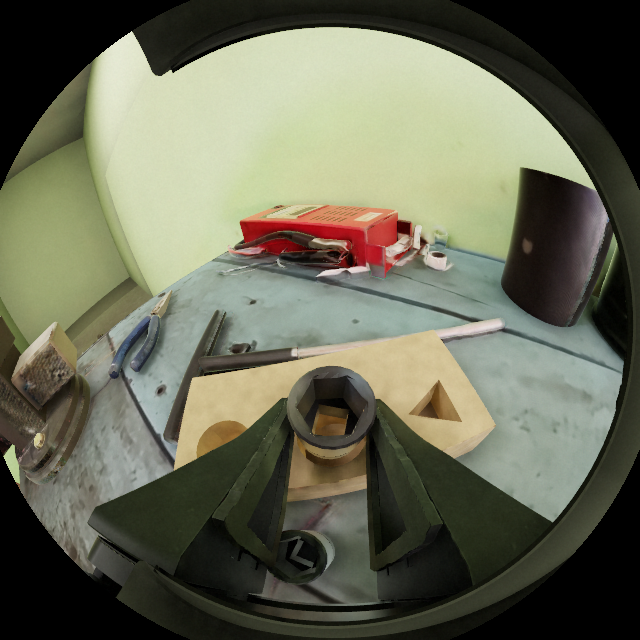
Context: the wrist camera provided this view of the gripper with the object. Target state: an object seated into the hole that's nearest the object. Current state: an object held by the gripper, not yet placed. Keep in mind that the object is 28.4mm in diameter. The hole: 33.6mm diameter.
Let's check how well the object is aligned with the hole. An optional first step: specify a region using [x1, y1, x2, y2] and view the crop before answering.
[220, 320, 400, 500]
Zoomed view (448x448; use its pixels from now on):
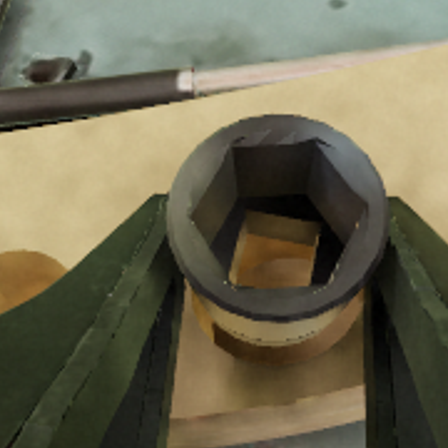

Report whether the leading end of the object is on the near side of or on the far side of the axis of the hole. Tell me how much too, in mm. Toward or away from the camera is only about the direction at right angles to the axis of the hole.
0.3 mm to the near side

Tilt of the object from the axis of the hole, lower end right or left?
left

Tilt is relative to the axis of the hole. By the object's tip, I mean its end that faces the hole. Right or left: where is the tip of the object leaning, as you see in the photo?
left

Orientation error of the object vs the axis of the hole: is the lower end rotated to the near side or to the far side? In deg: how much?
14.1° to the far side
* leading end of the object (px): (273, 272)
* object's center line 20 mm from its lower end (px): (275, 245)
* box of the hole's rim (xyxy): [190, 210, 364, 365]
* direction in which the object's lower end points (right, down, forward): [0.02, 0.62, 0.79]
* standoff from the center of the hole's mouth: 6.3 mm
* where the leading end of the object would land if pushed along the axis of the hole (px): (276, 285)
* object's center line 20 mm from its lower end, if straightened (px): (260, 219)
